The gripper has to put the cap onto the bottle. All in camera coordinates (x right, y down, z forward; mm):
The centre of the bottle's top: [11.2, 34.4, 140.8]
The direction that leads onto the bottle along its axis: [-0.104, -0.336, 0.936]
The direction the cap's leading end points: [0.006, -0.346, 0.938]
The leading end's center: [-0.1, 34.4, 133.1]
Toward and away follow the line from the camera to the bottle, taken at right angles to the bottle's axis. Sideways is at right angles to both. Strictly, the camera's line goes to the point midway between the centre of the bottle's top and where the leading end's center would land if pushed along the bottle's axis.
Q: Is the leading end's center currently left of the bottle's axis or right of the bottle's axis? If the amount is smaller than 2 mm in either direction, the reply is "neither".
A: left
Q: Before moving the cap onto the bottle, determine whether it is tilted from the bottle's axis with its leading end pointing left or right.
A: right
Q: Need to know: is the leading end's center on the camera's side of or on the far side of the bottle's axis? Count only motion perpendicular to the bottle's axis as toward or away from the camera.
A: camera's side
